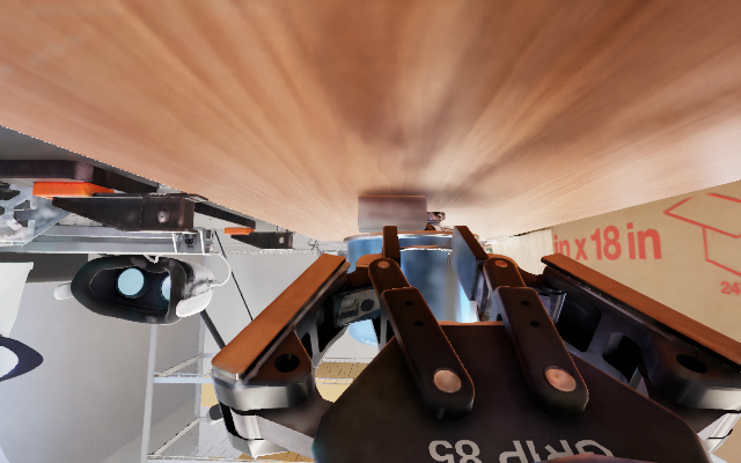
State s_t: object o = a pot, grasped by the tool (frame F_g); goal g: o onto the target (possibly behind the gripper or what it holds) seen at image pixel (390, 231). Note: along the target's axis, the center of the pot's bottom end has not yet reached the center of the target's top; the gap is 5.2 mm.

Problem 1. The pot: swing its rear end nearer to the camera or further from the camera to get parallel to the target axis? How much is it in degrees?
0°
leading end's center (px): (409, 238)
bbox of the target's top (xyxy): [357, 228, 426, 233]
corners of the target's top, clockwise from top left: (357, 228), (426, 229), (419, 233), (358, 233)
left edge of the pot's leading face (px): (342, 239)
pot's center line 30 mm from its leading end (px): (410, 279)
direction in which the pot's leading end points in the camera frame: [-0.01, -0.99, 0.12]
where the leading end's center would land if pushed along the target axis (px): (409, 231)
